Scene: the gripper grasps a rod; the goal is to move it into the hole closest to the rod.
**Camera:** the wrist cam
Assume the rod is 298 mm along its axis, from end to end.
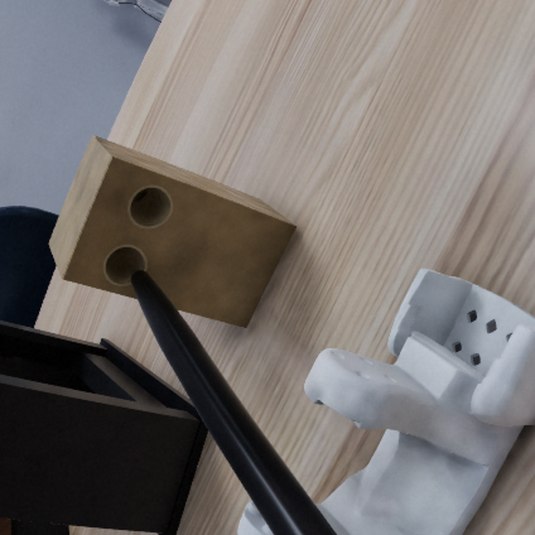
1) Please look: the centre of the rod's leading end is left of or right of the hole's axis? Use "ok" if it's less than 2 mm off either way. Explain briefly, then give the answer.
Leading end at (138, 276), hole at (125, 265)
Gap along the axis ≈ 8.8 mm
Pushed straight in, it lands at (133, 267)
Its miss has a component of 7.4 px right
Scale that way ≈ 2.51 px/mm
Offset = 7.4 / 2.51 = 2.9 mm
So: Right
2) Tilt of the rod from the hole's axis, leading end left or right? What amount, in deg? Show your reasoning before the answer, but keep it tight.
Leading end at (138, 276)
50 mm back along its center line: (177, 339)
If it were straight, that would be at (180, 340)
The difference has a component of 2.6 px left
At about 3.07 px/mm, that's 2.6 / 3.07 = 0.8 mm
Its back end leans asin(0.8 / 50) = 1° that way, so its leading end points right
So: Right, 1 degree
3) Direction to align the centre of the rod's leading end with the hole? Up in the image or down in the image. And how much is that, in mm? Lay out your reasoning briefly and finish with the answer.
Leading end at (138, 276), hole at (125, 265)
Gap along the axis ≈ 8.8 mm
Pushed straight in, it lands at (133, 267)
Its miss has a component of 3.6 px down in the image
Scale that way ≈ 2.31 px/mm
Offset = 3.6 / 2.31 = 1.6 mm
So: Up, 1.6 mm
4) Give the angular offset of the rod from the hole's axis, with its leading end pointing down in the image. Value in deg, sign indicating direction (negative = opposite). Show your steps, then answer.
Leading end at (138, 276)
50 mm back along its center line: (177, 339)
If it were straight, that would be at (180, 340)
The difference has a component of 1.5 px up in the image
At about 2.68 px/mm, that's 1.5 / 2.68 = 0.6 mm
Its back end leans asin(0.6 / 50) = 1° that way, so its leading end points down in the image
So: +1
